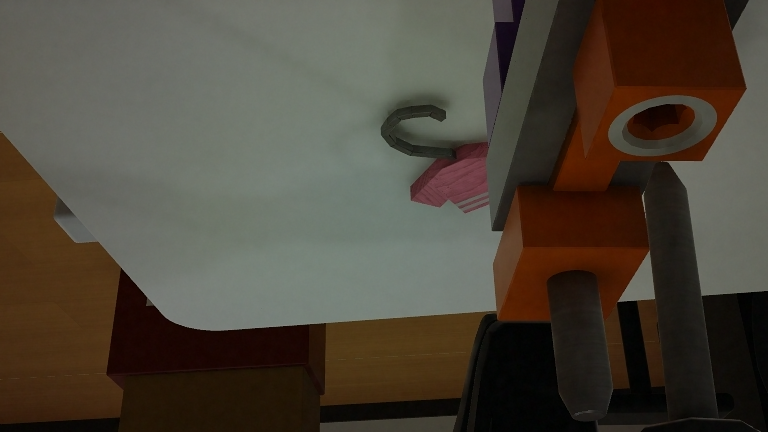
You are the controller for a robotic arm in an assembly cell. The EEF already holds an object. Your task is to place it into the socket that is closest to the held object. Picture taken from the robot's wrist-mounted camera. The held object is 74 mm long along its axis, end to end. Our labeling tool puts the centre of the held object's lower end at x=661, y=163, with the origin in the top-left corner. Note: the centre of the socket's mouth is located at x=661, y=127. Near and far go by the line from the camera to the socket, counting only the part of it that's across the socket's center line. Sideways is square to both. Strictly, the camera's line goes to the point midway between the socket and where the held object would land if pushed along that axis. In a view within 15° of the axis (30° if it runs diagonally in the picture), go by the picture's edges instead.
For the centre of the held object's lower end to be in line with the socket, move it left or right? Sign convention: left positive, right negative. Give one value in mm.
-1.0
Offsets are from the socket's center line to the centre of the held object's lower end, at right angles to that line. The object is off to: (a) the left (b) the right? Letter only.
a
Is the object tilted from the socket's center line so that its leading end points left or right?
Right
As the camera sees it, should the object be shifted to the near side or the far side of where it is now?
the near side
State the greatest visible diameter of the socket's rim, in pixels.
74
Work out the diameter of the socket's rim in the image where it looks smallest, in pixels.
39
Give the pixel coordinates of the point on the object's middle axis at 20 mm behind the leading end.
x=677, y=288
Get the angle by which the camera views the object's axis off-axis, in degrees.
58
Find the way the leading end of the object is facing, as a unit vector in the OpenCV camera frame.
[0.04, -0.87, 0.49]
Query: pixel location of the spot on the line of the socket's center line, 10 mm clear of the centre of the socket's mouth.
x=673, y=187
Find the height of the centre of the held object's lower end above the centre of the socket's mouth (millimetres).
2.7
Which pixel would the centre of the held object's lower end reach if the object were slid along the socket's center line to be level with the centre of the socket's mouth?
x=658, y=148
